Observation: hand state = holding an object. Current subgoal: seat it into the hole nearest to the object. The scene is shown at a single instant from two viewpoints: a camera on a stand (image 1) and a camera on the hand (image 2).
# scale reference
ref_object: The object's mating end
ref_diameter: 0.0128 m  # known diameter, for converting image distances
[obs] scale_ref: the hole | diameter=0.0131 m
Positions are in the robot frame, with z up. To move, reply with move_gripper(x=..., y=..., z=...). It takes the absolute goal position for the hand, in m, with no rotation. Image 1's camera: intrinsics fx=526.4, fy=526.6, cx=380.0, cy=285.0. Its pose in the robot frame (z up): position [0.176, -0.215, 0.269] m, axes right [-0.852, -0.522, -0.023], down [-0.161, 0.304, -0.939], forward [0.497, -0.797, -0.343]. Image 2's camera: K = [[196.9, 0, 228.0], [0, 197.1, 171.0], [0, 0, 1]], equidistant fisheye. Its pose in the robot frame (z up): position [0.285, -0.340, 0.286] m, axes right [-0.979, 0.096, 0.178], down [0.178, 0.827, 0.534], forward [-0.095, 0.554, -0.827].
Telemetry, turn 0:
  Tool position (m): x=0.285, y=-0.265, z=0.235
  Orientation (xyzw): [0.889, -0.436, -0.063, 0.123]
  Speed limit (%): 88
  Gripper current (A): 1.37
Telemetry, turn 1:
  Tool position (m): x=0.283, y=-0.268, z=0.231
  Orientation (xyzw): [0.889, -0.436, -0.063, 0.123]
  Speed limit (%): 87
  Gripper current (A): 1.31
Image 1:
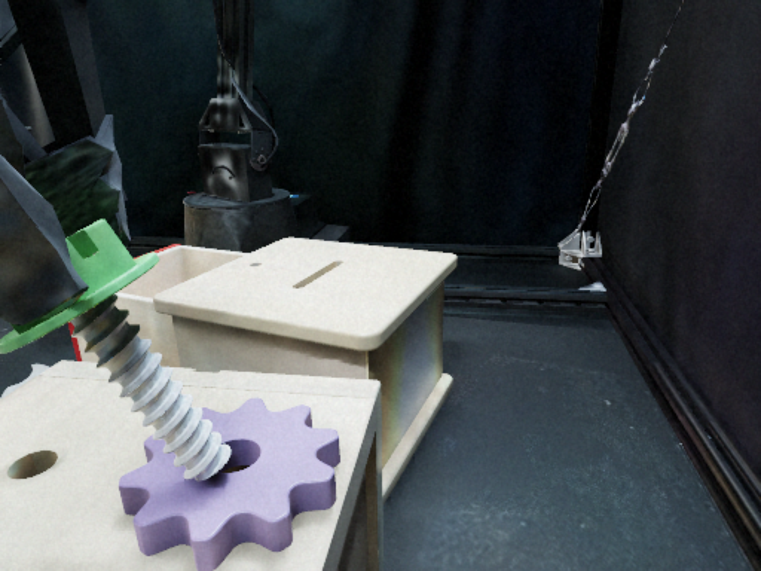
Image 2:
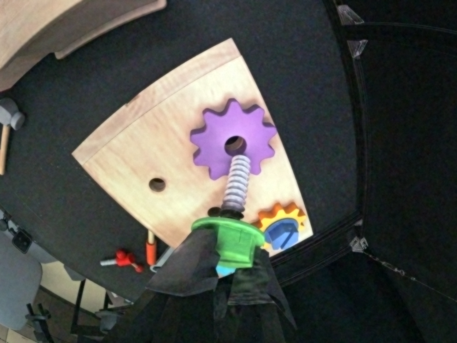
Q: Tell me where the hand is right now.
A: x=0.283, y=-0.268, z=0.231
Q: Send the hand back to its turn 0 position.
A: move_gripper(x=0.285, y=-0.265, z=0.235)
